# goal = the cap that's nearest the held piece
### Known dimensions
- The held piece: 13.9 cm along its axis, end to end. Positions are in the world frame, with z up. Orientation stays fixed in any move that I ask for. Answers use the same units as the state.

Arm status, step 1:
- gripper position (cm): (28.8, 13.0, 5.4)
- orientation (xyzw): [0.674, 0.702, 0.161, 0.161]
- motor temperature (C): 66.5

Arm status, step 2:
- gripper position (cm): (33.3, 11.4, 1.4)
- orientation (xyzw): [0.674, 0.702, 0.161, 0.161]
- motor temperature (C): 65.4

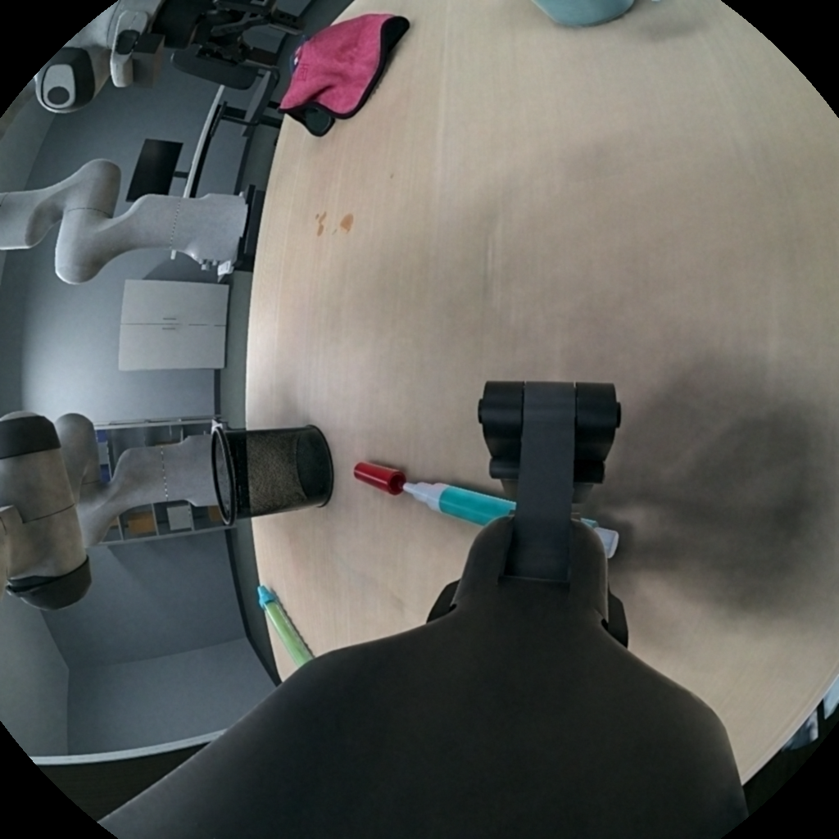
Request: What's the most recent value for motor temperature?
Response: 65.4 C
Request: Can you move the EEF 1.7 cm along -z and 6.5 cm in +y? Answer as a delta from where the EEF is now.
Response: (0.0, 6.5, -1.7)
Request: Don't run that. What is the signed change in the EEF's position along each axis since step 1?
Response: (4.5, -1.6, -4.0)
